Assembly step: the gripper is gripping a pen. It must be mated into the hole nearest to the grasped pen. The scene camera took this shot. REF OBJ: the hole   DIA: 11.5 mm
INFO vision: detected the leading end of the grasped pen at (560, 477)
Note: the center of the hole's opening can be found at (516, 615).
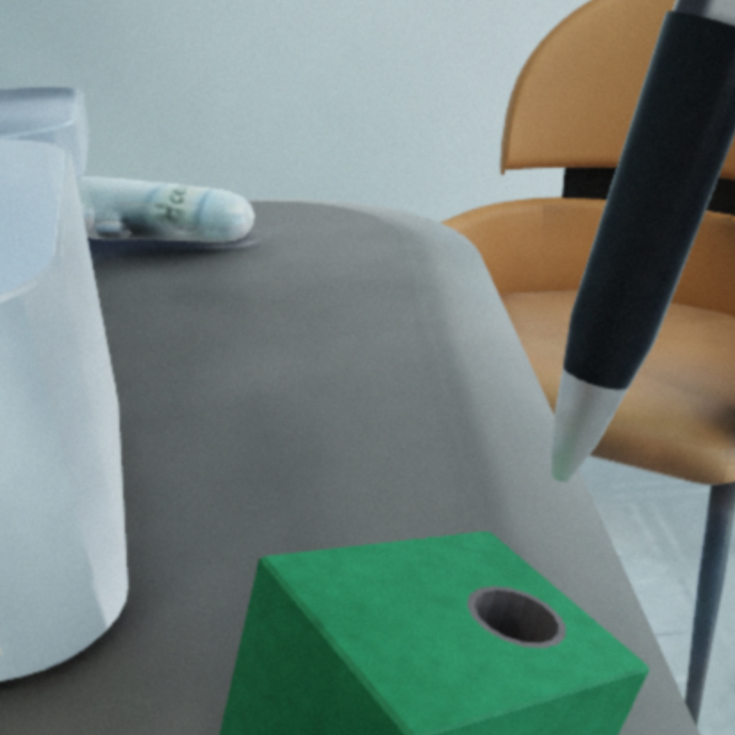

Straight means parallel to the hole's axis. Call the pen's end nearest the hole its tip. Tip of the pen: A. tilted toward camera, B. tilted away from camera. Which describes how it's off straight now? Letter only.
B
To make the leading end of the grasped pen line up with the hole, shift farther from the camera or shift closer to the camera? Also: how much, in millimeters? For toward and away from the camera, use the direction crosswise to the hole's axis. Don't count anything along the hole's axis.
closer, 3 mm
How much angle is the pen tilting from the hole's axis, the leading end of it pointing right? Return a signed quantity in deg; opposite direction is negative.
1
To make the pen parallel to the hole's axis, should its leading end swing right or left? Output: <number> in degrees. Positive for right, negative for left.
-1
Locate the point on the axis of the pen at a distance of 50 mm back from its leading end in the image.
(710, 48)
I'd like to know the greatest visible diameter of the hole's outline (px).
87 px
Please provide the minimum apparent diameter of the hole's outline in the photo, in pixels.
43 px
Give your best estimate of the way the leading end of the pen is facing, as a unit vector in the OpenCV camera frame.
[-0.25, 0.86, 0.44]
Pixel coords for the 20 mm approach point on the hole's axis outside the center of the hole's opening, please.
(567, 484)
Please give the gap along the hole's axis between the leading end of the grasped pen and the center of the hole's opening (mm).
19 mm
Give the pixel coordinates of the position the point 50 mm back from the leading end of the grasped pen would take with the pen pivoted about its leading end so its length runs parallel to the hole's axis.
(720, 53)
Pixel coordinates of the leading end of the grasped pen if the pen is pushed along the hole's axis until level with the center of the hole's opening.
(513, 602)
